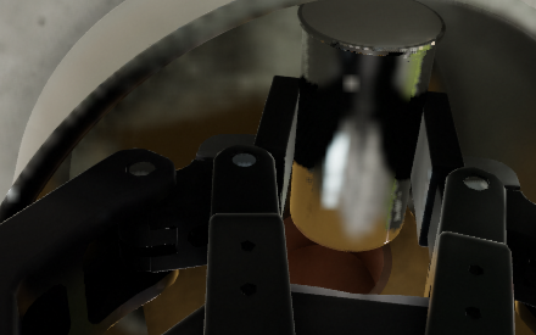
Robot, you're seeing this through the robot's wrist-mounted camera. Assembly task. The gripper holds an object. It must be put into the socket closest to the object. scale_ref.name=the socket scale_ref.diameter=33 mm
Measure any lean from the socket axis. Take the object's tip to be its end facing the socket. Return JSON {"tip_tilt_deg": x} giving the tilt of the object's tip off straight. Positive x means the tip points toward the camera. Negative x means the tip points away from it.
{"tip_tilt_deg": 12}

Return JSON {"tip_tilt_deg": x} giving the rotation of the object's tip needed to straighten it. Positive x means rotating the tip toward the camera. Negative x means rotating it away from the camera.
{"tip_tilt_deg": -12}

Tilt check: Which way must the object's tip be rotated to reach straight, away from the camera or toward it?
The tip must be rotated 12° away from the camera.

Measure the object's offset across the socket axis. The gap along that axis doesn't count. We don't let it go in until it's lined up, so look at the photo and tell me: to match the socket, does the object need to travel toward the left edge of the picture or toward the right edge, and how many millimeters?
Toward the left edge, 4.8 mm

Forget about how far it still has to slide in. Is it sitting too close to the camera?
No

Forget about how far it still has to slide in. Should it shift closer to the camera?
Yes

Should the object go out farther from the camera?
No
